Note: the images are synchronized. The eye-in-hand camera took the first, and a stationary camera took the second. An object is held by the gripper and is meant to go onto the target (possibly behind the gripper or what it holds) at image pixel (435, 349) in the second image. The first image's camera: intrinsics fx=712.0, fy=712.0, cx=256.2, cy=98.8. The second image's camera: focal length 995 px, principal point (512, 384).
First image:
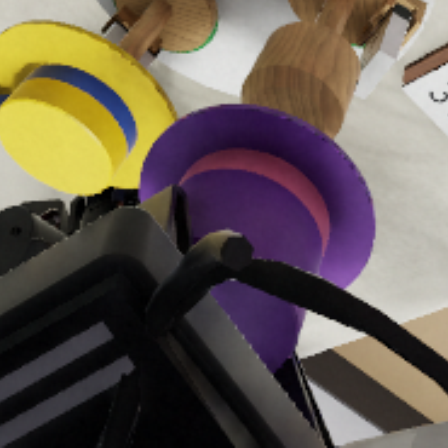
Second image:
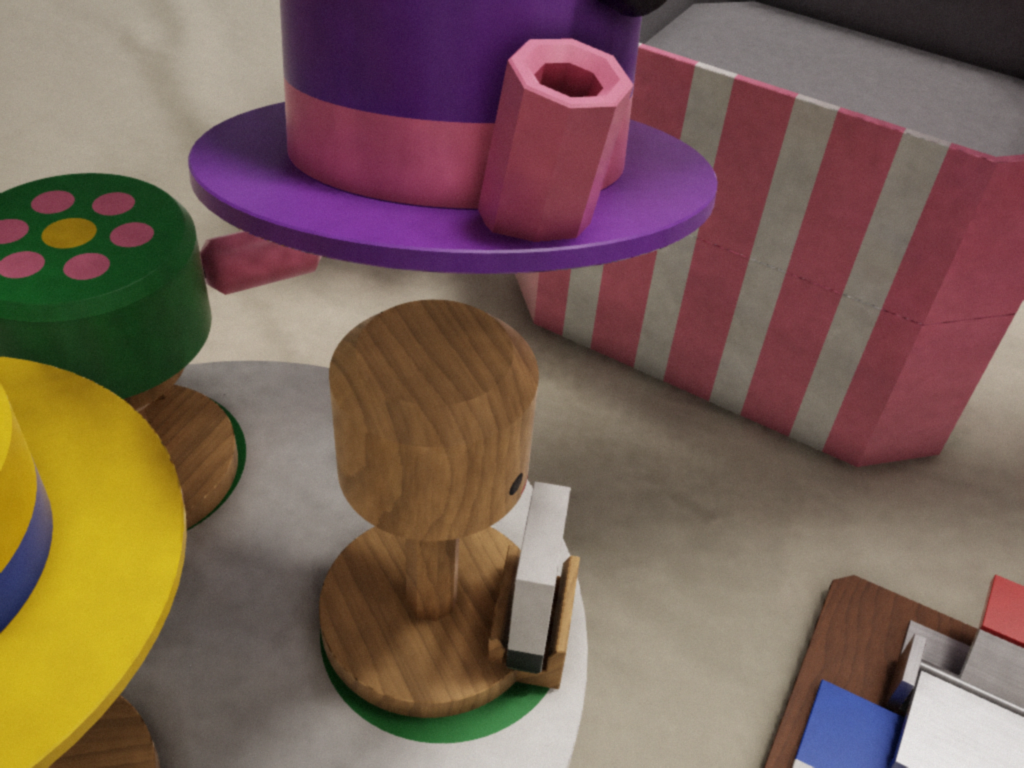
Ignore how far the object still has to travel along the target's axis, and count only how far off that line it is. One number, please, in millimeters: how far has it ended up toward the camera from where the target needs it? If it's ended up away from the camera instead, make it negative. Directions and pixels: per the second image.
+3.7 mm

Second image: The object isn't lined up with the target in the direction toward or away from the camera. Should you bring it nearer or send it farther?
Farther

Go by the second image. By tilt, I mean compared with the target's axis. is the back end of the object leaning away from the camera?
yes

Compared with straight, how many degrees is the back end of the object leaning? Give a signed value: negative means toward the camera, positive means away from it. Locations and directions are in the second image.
+14°

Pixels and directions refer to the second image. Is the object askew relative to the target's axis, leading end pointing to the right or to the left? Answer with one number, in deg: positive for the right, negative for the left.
0
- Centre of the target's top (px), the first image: (286, 117)
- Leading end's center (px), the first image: (254, 210)
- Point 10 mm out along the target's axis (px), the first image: (277, 136)
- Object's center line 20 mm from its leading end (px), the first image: (235, 251)
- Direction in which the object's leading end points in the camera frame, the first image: [0.27, -0.46, 0.85]
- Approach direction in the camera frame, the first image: [0.34, -0.64, 0.69]
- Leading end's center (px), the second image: (457, 172)
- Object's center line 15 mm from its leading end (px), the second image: (460, 69)
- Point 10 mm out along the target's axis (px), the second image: (435, 306)
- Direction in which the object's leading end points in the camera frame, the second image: [-0.06, 0.87, 0.49]
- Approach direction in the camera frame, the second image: [-0.06, 0.72, 0.69]
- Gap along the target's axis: 39.0 mm
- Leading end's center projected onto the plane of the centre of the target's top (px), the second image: (451, 363)
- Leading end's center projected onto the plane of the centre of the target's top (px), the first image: (291, 127)

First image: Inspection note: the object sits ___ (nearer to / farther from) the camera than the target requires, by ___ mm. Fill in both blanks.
Farther from, 3.5 mm

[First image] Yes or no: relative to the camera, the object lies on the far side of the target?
Yes
